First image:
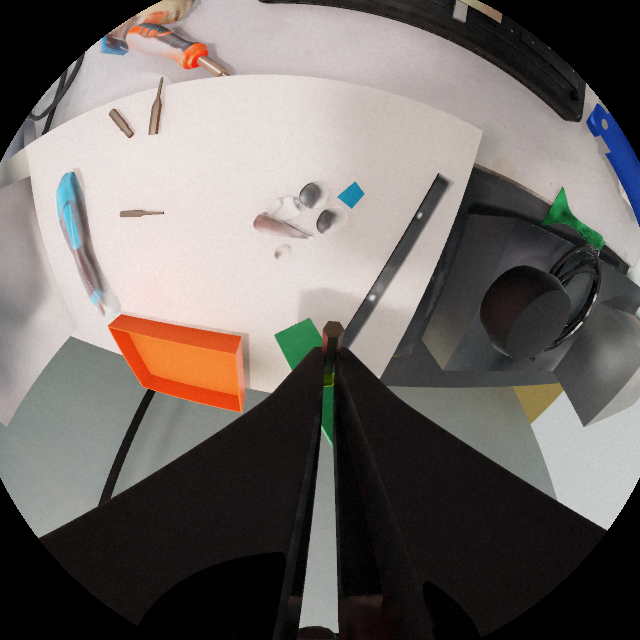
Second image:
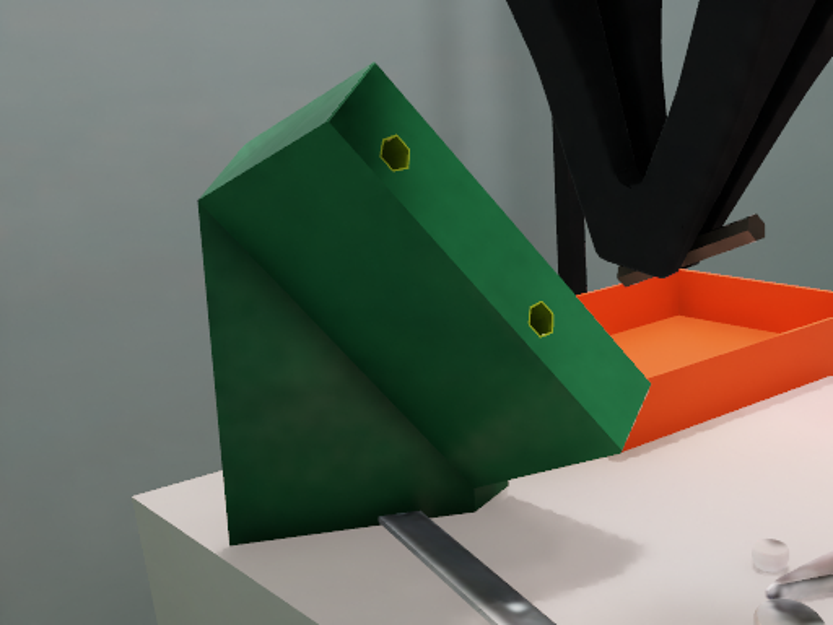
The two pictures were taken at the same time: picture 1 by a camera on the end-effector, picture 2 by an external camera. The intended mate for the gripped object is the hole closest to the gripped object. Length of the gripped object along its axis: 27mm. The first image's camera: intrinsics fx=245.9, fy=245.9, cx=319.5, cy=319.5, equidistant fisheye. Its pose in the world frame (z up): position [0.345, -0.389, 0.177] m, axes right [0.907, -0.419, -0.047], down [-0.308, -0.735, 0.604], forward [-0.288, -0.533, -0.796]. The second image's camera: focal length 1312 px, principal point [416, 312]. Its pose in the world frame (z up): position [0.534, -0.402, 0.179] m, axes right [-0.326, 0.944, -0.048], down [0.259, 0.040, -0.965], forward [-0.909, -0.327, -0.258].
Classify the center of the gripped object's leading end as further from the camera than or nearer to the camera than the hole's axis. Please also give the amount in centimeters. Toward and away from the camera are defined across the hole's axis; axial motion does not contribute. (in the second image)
Nearer, 0.02 cm

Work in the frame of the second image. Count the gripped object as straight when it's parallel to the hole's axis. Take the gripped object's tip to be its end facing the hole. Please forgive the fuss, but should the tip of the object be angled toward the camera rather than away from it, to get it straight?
Yes

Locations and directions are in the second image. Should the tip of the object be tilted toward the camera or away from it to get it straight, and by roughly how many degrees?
Toward the camera, 2°
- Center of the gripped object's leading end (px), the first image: [328, 368]
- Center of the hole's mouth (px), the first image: [327, 379]
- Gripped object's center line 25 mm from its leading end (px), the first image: [333, 332]
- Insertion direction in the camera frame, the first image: [0.02, 0.49, 0.87]
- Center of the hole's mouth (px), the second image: [541, 319]
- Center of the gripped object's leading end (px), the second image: [625, 275]
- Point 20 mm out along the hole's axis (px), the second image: [626, 289]
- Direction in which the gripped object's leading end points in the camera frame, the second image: [-0.62, 0.25, 0.74]
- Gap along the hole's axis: 2.10 cm
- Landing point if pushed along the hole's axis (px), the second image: [536, 308]
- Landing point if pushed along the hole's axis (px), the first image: [328, 384]
